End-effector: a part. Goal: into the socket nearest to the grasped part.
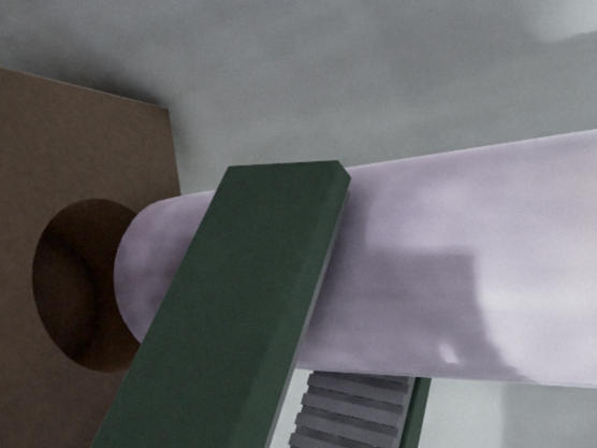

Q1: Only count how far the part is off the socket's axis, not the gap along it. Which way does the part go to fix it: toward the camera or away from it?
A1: Toward the camera, 12.4 mm.

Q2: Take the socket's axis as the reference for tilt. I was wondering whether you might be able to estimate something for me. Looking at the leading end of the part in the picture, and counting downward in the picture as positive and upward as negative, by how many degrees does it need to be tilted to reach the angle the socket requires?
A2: +8.0°
